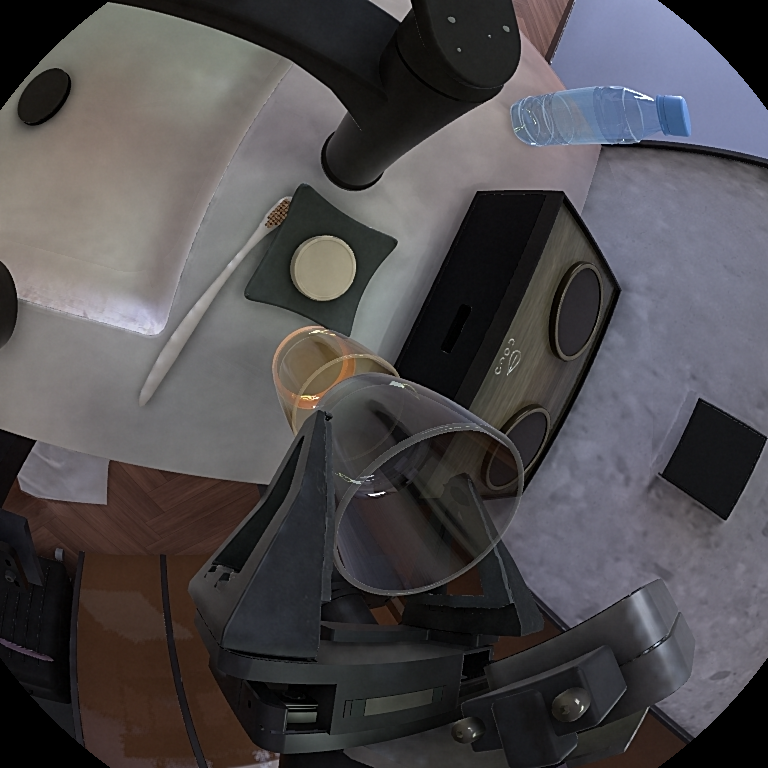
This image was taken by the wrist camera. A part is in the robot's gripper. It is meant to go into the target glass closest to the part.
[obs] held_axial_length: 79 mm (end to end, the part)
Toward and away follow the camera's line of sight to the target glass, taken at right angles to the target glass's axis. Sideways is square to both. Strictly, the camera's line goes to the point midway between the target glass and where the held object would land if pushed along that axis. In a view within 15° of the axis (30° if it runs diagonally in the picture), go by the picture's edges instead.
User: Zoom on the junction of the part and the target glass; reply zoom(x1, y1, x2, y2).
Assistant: zoom(210, 270, 480, 540)
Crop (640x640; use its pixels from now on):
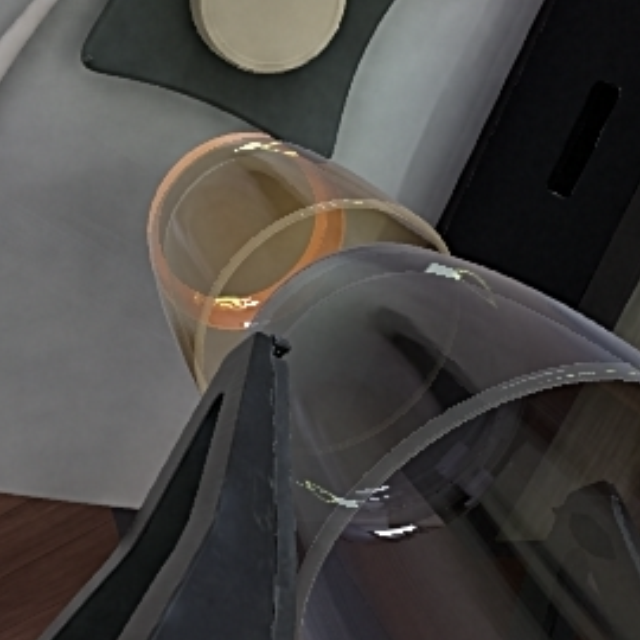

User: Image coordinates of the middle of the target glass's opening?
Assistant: [336, 338]

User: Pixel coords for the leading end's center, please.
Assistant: [372, 378]

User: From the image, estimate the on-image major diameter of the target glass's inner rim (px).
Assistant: 273

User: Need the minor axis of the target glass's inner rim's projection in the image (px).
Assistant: 217

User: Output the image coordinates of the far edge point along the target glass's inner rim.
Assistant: [400, 412]

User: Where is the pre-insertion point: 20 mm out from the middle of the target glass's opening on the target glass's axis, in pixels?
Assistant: [372, 380]

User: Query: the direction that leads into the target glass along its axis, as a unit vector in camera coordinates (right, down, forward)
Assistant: [-0.48, -0.40, 0.78]

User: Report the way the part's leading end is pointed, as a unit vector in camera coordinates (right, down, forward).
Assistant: [-0.34, -0.27, 0.90]

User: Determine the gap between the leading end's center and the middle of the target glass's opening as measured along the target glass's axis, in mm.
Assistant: 23

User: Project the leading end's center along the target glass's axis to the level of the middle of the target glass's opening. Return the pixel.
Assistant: [330, 330]

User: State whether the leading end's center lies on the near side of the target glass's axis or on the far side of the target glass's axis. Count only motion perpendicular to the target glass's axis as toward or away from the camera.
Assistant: near side

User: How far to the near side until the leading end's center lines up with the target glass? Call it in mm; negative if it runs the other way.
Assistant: -3

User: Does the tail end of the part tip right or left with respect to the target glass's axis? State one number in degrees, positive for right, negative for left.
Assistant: -2

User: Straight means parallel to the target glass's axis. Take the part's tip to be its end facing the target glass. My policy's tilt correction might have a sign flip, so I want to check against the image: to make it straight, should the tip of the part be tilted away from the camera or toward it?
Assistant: The tip should be tilted toward the camera.
